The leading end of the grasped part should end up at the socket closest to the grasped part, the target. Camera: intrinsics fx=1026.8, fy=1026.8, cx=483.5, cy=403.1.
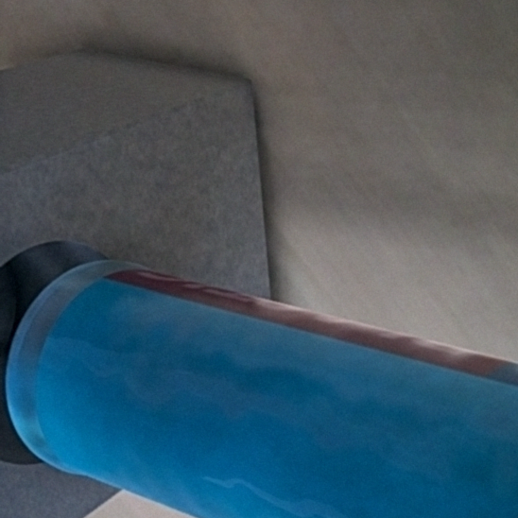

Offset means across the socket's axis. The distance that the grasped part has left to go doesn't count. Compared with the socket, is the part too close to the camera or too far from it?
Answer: Too far

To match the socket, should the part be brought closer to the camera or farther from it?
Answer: Closer

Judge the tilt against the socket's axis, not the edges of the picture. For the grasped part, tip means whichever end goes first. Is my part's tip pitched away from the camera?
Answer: Yes.

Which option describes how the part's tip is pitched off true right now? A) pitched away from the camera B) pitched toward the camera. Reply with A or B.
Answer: A

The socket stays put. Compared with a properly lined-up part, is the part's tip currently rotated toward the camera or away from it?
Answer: The tip is rotated 5° away from the camera.
